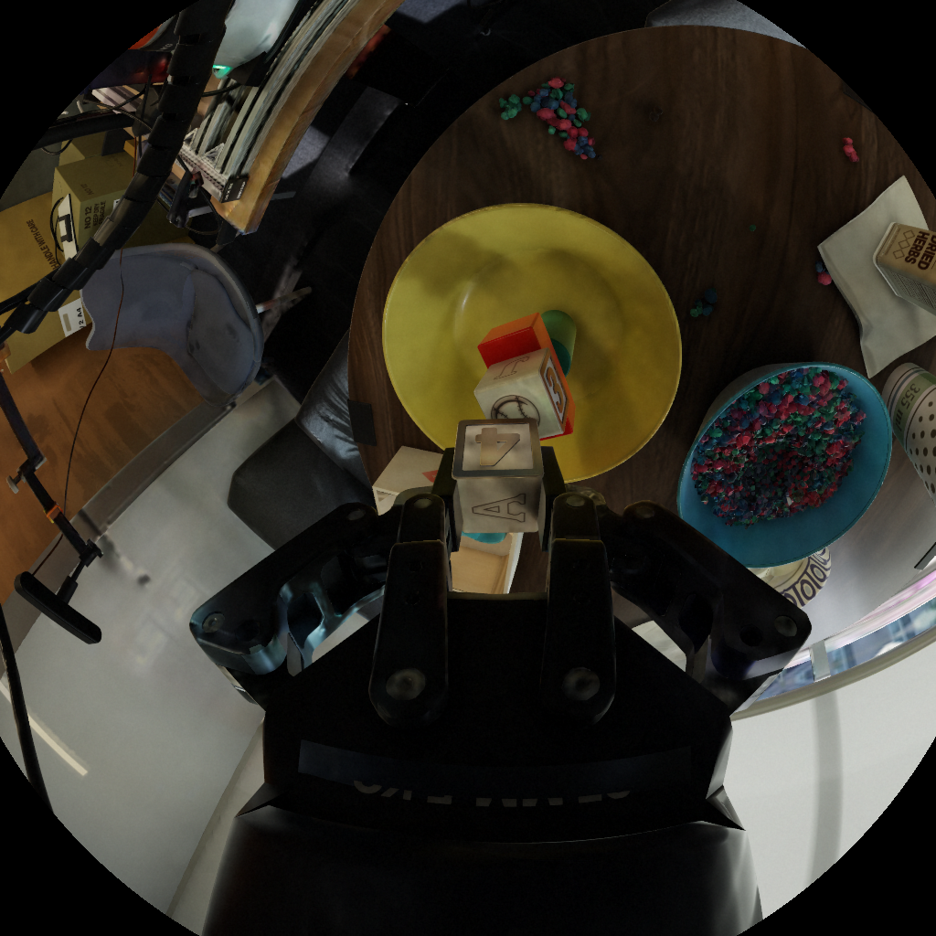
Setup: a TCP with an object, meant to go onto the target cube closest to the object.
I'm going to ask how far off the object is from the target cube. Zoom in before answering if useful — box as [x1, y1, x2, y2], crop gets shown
[350, 320, 590, 560]
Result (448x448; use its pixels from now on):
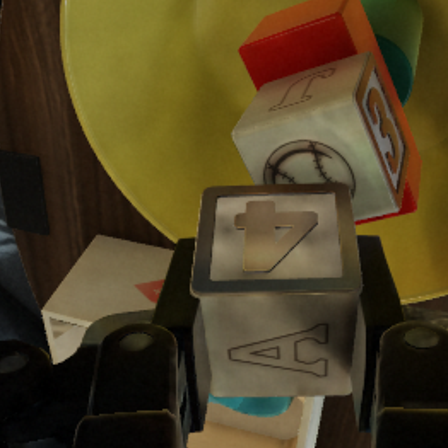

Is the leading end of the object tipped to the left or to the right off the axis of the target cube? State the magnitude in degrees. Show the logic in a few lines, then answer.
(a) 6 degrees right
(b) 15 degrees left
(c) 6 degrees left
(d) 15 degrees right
Leading end at (278, 239)
30 mm back along its center line: (279, 347)
If it were straight, that would be at (238, 334)
The difference has a component of 43.2 px to the right
At about 5.5 px/mm, that's 43.2 / 5.5 = 7.9 mm
Its back end leans asin(7.9 / 30) = 15° that way, so its leading end points to the left
So: b

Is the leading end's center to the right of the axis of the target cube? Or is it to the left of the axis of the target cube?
Left

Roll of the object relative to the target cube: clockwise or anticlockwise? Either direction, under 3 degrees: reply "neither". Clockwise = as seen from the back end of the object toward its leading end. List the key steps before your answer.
Across its leading end, its midline runs from (210, 242) to (347, 237)
Matched to the target cube, that would run from (217, 260) to (342, 217)
So it's rolled about 22° clockwise
So: Clockwise

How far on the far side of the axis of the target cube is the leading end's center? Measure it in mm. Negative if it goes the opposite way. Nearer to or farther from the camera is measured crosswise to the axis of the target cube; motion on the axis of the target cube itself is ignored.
+9.2

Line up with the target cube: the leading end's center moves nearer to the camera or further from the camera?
Nearer

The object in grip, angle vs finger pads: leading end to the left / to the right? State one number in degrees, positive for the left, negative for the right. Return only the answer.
0

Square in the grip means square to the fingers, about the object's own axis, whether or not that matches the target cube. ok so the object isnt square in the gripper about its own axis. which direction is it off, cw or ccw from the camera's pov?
ccw

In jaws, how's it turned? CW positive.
-2°

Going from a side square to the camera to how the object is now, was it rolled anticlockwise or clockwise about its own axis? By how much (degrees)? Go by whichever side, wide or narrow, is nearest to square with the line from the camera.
Anticlockwise, 2 degrees

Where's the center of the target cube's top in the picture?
(315, 173)

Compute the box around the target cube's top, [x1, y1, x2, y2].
[228, 97, 401, 240]

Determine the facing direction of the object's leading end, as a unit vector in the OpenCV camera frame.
[0.06, -0.69, 0.72]

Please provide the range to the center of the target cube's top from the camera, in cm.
15.6 cm

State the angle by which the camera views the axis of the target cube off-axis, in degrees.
32 degrees

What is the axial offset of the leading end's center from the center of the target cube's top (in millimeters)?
15.5 mm

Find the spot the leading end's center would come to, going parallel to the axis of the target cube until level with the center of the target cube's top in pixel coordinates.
(294, 201)
